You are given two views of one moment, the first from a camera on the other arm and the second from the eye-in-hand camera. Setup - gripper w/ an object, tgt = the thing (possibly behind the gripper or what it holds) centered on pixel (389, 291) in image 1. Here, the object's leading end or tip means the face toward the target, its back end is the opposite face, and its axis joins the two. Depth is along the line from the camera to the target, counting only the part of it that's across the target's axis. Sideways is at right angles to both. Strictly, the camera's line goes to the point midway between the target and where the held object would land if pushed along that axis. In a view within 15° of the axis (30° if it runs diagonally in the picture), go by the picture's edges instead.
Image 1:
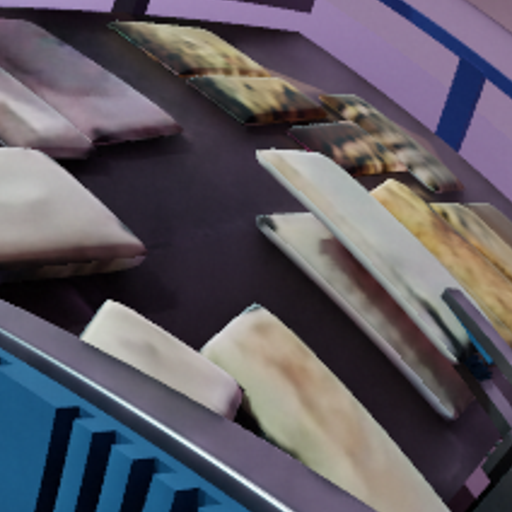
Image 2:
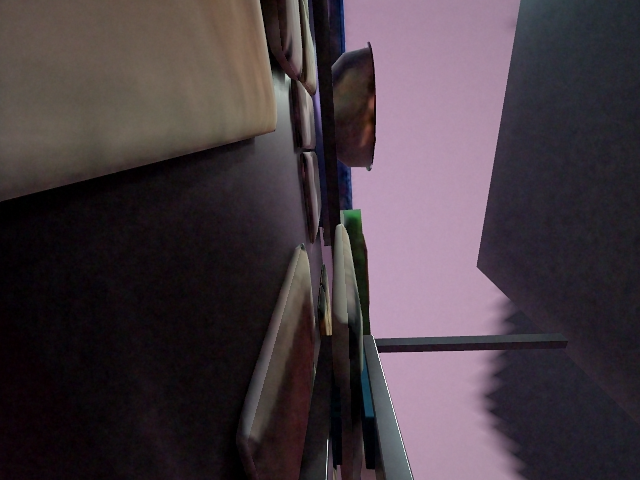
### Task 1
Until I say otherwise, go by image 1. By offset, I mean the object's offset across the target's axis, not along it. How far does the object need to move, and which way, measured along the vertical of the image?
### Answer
18 mm toward the bottom

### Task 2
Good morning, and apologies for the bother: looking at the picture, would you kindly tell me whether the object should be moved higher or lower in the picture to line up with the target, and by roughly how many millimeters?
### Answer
Lower, by 18 mm

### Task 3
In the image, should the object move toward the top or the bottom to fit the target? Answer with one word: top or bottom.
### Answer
bottom

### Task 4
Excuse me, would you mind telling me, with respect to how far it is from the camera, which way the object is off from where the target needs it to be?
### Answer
Too near the camera
